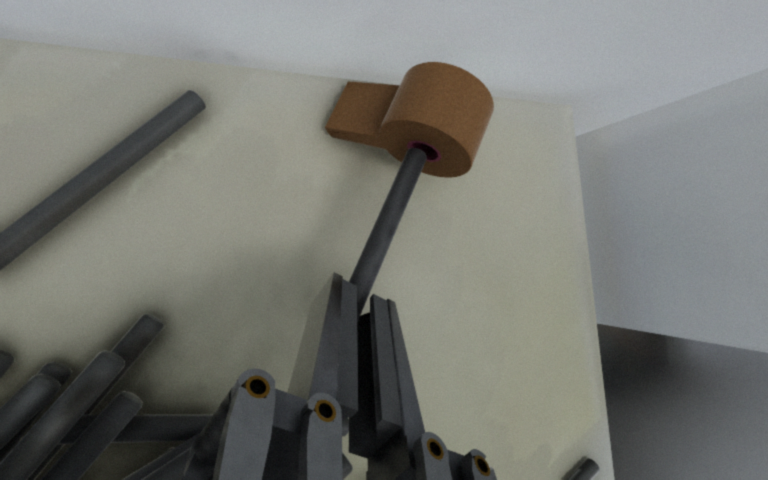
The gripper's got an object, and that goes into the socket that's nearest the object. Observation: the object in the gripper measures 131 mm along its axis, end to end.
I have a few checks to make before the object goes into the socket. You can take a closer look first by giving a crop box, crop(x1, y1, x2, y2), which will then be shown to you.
crop(350, 120, 460, 230)
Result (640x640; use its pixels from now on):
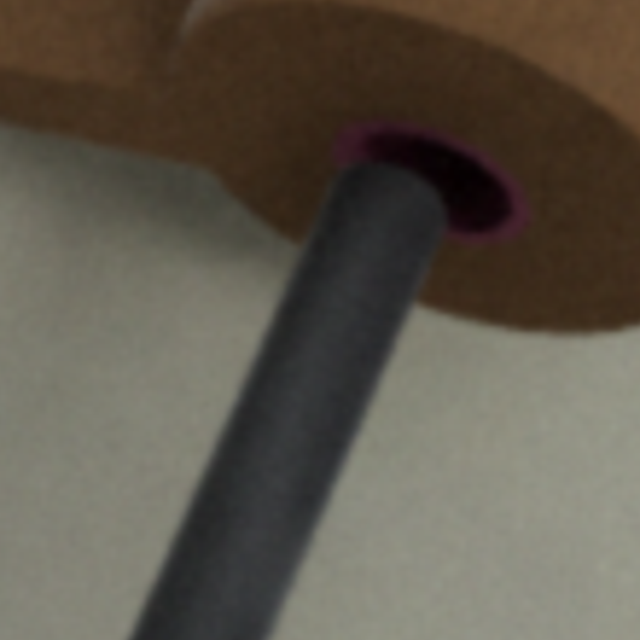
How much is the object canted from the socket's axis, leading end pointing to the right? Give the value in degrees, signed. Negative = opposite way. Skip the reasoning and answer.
0
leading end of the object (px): (394, 190)
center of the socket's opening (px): (430, 183)
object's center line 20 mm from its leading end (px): (312, 378)
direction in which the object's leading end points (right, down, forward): [0.38, -0.88, 0.28]
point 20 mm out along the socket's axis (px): (347, 377)
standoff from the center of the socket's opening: 1.9 mm
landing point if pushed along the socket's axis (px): (402, 173)
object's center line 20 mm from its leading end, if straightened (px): (310, 384)
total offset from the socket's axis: 2.7 mm
